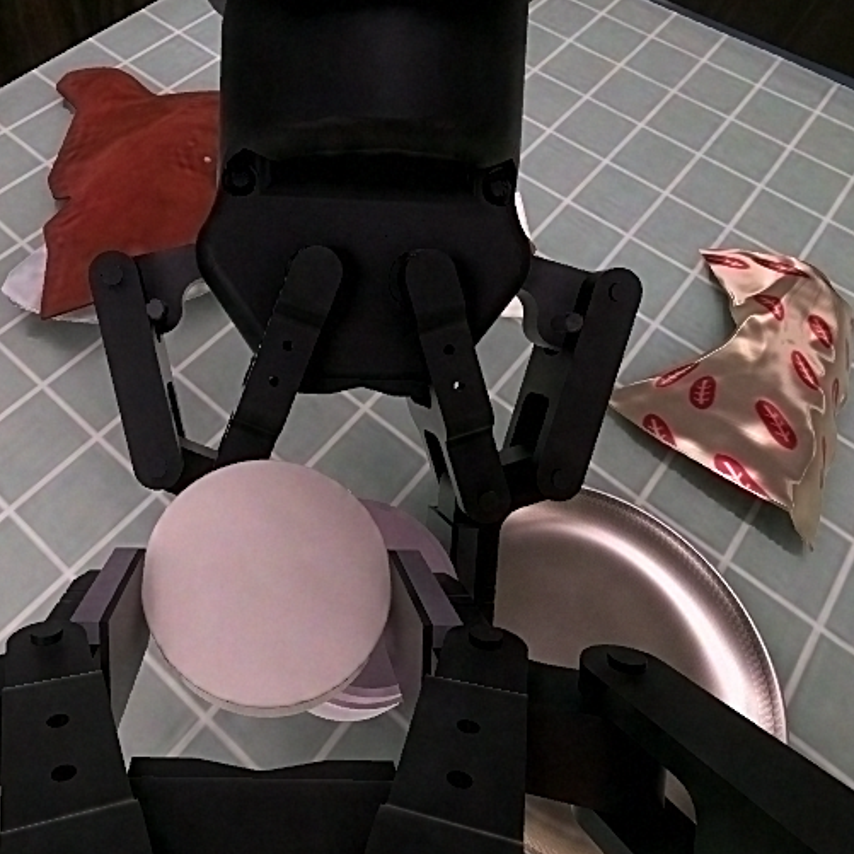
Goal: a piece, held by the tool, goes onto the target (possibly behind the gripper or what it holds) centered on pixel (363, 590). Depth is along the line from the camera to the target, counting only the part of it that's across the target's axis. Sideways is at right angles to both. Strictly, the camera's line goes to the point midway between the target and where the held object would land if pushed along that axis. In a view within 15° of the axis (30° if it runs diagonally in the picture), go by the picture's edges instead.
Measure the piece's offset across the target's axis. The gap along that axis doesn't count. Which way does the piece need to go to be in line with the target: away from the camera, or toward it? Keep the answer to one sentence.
It needs to go away from the camera.

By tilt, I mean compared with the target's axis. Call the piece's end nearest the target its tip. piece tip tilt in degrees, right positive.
5

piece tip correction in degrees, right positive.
-5
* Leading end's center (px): (266, 587)
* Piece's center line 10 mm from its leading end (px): (265, 572)
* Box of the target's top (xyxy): [266, 497, 461, 697]
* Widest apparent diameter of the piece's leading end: 237 px
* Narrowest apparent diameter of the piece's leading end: 235 px
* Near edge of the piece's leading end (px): (208, 702)
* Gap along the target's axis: 4 mm
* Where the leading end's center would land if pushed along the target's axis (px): (265, 592)
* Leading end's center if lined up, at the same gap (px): (366, 585)
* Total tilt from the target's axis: 5°
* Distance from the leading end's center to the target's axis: 23 mm
